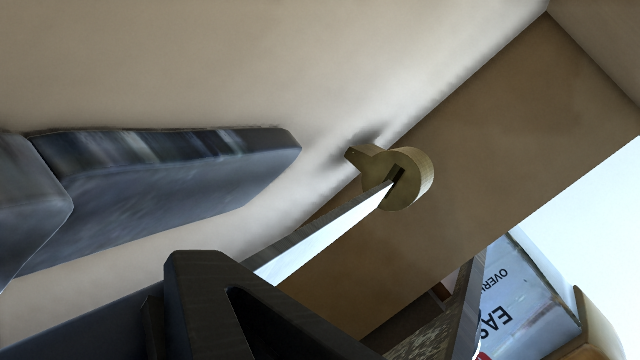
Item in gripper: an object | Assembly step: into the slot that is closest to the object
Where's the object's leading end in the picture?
[382, 193]
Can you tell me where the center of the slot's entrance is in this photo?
[390, 181]
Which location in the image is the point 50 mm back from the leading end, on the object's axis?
[355, 211]
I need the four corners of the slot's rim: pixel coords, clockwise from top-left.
[394, 162], [405, 169], [386, 199], [375, 192]
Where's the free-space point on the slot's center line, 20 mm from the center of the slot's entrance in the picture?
[383, 184]
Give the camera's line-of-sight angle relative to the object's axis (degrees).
15 degrees
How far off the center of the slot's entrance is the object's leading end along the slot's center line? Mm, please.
Unclear from nearly end-on: about 29 to 60 mm. A side view would help.
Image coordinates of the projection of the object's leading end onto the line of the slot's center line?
[367, 192]
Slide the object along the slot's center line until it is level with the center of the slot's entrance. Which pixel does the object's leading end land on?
[403, 182]
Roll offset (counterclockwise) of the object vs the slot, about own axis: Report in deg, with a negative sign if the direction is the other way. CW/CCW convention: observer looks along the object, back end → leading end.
-2
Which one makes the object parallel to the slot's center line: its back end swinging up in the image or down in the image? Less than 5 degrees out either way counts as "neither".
neither
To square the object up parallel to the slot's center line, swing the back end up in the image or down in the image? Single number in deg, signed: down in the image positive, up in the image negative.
-1
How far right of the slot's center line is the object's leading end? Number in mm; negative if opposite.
7.4
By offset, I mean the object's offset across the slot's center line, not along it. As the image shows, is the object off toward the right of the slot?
Yes
